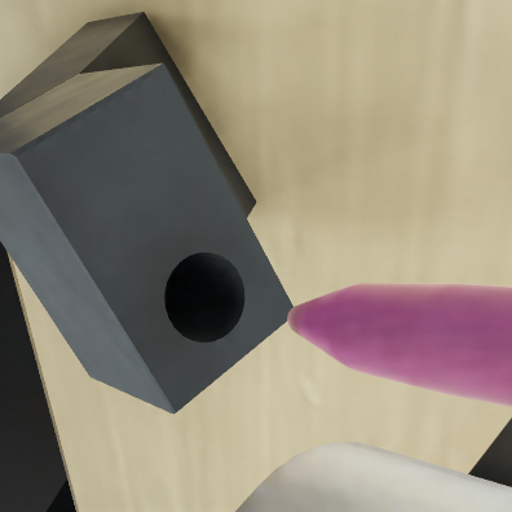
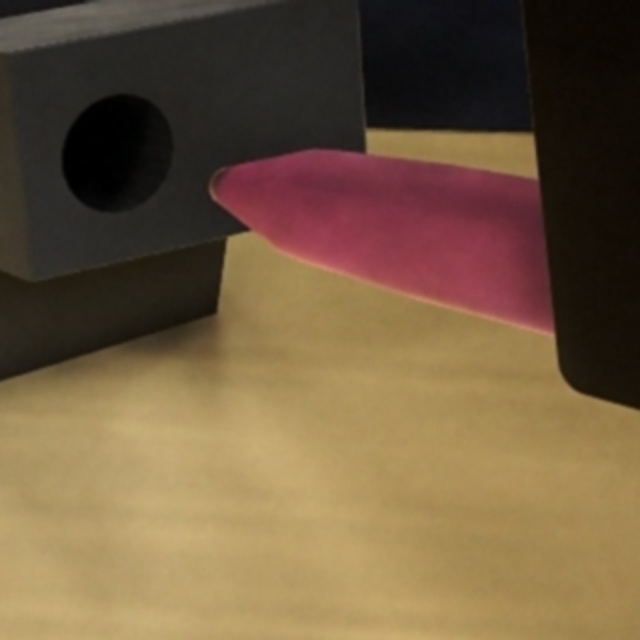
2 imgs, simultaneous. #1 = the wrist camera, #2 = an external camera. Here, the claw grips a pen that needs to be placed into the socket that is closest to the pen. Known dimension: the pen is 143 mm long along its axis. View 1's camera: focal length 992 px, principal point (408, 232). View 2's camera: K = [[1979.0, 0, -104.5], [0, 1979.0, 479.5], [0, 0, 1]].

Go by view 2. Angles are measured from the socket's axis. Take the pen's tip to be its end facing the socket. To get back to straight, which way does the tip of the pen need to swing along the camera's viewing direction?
Away from the camera
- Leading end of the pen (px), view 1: (295, 318)
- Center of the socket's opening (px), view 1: (206, 297)
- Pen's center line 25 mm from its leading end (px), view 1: (435, 337)
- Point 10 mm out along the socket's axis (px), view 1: (245, 307)
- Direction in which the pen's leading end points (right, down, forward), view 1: [-0.63, 0.00, 0.77]
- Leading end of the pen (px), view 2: (220, 184)
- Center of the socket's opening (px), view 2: (118, 153)
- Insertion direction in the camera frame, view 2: [-0.36, -0.25, 0.90]
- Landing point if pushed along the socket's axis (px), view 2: (115, 159)
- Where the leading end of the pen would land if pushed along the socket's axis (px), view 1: (209, 297)
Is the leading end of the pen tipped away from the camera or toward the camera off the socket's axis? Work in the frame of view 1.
Away
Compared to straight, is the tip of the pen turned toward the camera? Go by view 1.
No
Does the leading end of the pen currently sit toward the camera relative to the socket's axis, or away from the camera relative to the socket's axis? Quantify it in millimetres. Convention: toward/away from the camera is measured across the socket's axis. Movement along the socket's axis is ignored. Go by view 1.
Away, 0.6 mm
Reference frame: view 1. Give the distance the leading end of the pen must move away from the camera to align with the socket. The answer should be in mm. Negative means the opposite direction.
-0.6
